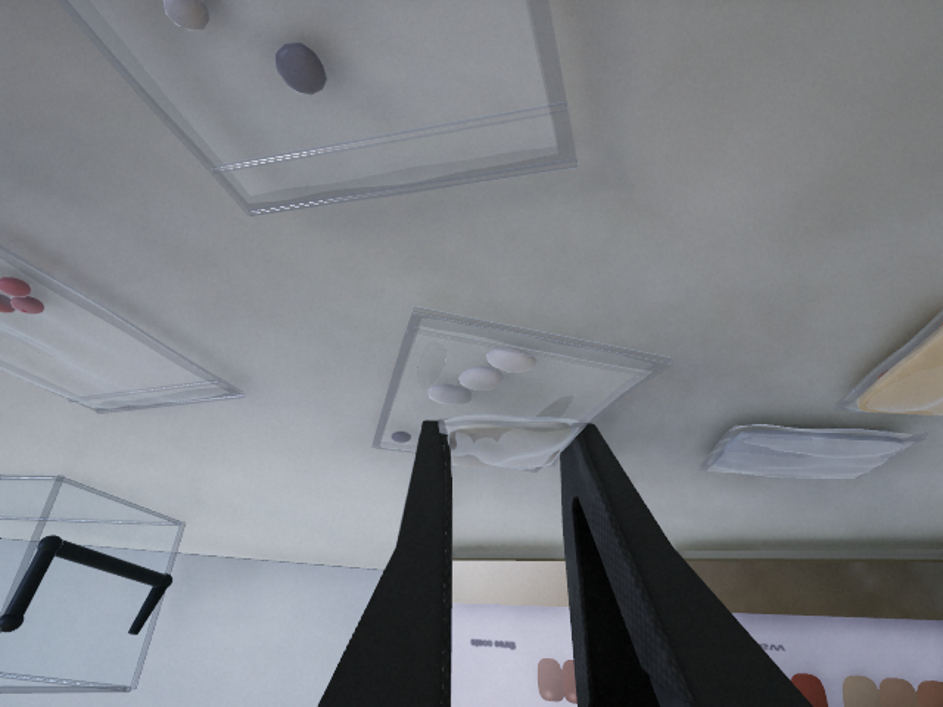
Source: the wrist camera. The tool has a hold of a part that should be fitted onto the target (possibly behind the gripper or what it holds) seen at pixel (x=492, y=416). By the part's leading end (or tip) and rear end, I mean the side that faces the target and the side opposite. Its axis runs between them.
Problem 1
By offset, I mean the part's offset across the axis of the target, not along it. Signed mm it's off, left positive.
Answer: -3.2 mm

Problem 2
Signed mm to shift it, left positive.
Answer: 3.2 mm

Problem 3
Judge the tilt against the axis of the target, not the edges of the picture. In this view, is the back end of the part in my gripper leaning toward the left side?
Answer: No

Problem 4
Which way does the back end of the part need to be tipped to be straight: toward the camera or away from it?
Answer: The back end needs to be tipped toward the camera.

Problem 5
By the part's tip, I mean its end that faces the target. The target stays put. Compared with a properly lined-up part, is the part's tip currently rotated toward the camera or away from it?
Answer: The tip is rotated 7° toward the camera.

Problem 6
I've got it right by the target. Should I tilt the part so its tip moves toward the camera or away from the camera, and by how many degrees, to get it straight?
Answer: Tip away from the camera, 7°
